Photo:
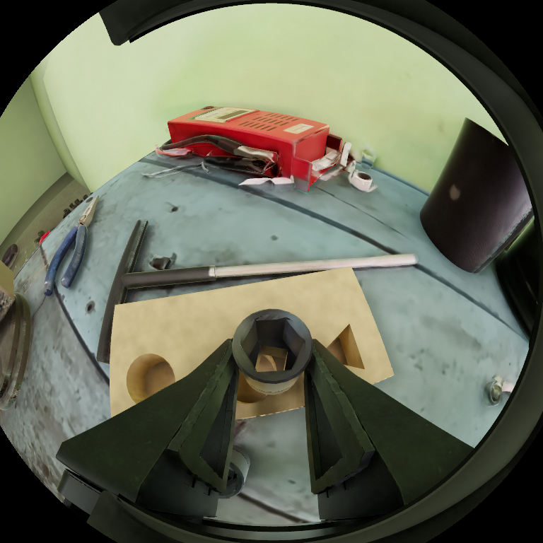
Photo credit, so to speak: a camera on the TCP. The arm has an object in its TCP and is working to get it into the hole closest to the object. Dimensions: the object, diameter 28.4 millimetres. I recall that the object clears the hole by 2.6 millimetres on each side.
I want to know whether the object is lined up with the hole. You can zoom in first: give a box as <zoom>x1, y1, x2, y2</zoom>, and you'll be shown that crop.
<zoom>160, 240, 350, 430</zoom>
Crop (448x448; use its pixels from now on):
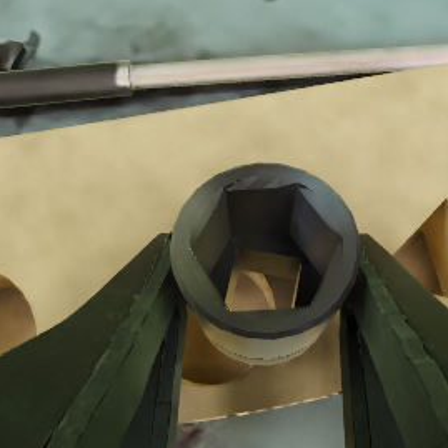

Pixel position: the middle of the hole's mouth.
(199, 313)

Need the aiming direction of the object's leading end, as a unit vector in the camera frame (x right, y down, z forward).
[-0.01, 0.63, 0.78]

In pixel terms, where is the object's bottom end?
(262, 301)

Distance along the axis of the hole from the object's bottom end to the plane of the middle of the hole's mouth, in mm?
Can't tell exactly when looking along the axis: about 0 to 10 mm. A side view would settle it.

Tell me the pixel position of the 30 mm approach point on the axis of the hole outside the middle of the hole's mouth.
(180, 292)

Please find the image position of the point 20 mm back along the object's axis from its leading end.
(264, 277)

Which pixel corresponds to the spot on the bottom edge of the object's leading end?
(262, 366)

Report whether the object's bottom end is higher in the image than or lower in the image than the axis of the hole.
higher

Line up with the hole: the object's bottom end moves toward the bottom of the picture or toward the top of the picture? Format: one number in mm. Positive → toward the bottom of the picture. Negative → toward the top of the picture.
2

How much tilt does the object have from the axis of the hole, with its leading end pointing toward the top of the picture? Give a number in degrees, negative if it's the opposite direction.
-5

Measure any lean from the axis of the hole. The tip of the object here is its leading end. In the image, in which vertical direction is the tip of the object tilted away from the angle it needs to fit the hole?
Down
